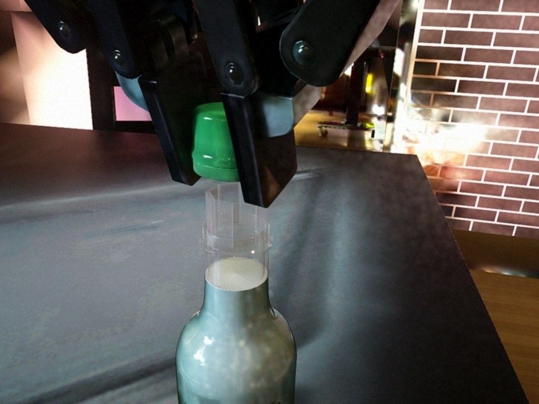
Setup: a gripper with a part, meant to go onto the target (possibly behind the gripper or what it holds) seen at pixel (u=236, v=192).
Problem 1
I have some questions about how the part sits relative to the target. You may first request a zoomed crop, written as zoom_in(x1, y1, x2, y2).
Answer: zoom_in(170, 120, 290, 240)
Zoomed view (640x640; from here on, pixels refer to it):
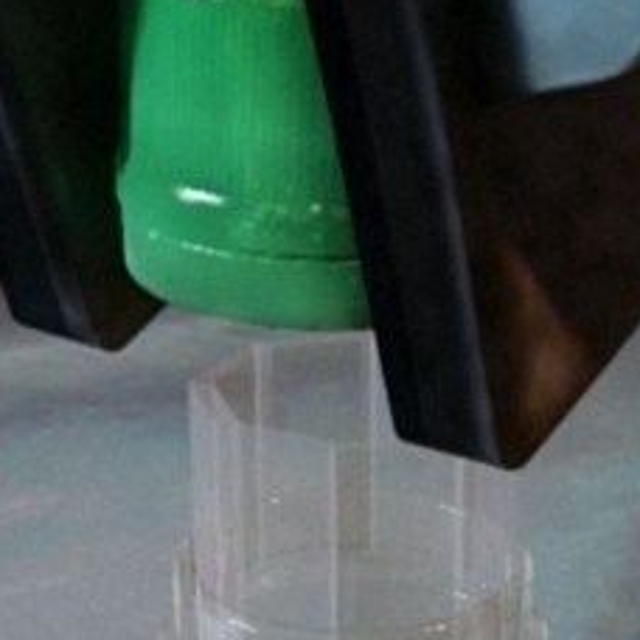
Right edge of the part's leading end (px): (541, 265)
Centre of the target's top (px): (354, 387)

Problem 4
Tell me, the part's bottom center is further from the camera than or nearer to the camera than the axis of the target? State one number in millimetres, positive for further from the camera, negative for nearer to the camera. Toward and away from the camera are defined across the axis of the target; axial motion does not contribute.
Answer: -2

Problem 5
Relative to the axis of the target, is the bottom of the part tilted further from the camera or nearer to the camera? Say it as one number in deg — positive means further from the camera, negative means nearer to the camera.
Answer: +0.1
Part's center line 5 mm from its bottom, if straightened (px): (334, 184)
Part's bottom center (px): (335, 263)
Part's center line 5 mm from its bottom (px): (335, 184)
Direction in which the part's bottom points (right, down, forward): [-0.04, 0.92, 0.38]
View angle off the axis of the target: 68.7°
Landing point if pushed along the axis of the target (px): (336, 397)

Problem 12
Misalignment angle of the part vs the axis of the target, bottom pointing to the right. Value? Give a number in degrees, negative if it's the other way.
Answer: -0.6
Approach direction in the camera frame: [-0.03, 0.92, 0.38]
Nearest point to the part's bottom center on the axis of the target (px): (354, 255)
